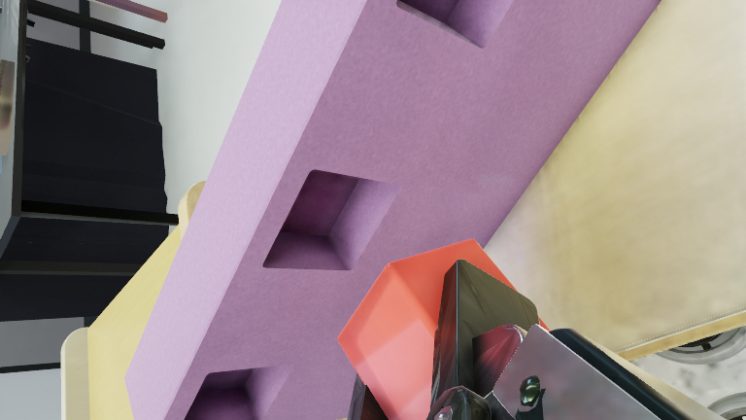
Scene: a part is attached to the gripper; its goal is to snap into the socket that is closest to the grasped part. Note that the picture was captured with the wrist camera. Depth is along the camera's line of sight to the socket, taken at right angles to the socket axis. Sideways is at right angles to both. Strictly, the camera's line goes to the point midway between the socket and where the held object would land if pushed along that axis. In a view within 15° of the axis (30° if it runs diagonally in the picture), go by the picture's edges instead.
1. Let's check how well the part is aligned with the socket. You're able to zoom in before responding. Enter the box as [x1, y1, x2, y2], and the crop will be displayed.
[130, 80, 450, 400]
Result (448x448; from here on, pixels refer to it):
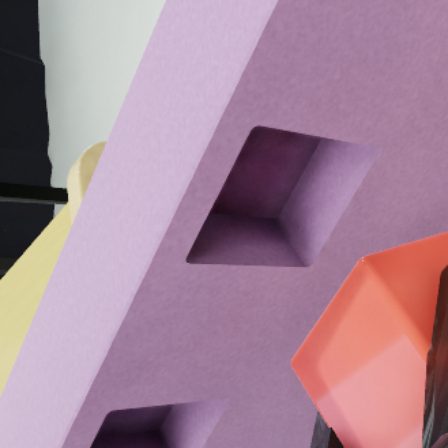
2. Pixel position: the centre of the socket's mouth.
[285, 204]
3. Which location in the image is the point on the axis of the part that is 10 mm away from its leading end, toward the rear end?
[418, 338]
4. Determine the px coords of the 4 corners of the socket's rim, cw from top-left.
[253, 124], [381, 148], [310, 267], [183, 263]
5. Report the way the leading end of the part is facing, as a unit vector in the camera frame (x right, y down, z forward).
[-0.54, -0.72, 0.45]
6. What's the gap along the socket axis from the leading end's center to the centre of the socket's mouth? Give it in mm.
29 mm
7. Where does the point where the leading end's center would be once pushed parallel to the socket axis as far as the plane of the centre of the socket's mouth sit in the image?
[307, 188]
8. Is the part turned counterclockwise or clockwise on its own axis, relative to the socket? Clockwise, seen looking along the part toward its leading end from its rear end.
Counterclockwise
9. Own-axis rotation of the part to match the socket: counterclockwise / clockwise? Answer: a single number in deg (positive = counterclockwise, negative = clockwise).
-11.1
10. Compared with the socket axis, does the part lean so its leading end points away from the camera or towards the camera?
Towards
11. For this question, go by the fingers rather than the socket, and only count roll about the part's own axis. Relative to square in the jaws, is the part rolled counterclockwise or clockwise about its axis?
Counterclockwise
